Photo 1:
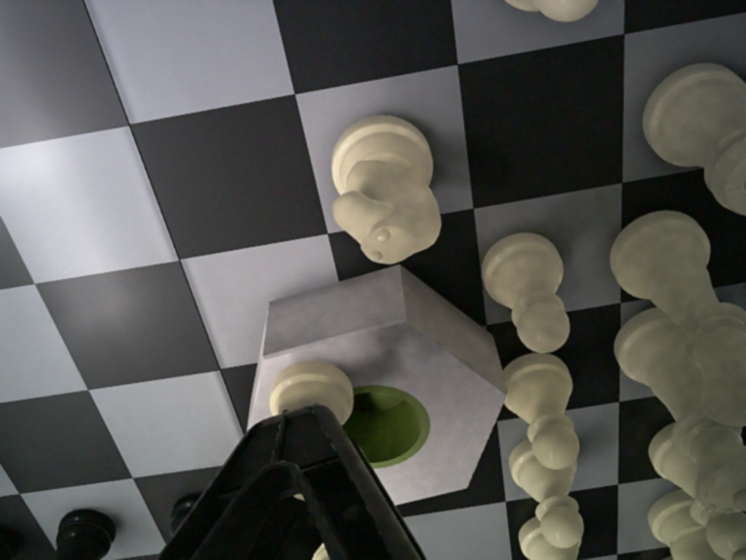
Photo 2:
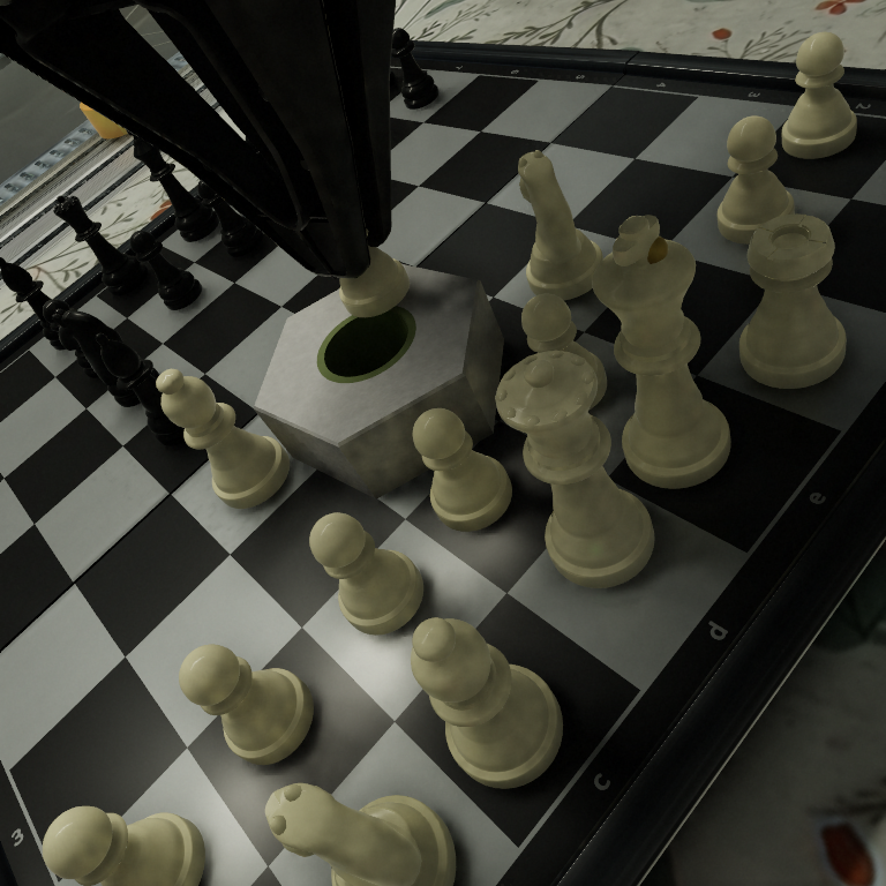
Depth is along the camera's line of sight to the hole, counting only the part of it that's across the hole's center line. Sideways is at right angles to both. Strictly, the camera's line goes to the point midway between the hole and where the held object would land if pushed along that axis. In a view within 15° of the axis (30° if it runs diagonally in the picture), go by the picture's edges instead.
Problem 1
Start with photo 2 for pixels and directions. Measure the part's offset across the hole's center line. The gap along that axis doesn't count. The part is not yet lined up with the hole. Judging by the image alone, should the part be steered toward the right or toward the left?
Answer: Toward the left
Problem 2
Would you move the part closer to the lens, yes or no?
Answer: Yes
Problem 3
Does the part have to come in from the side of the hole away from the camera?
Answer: Yes
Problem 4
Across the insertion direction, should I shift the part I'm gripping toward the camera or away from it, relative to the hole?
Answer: I should shift it toward the camera.
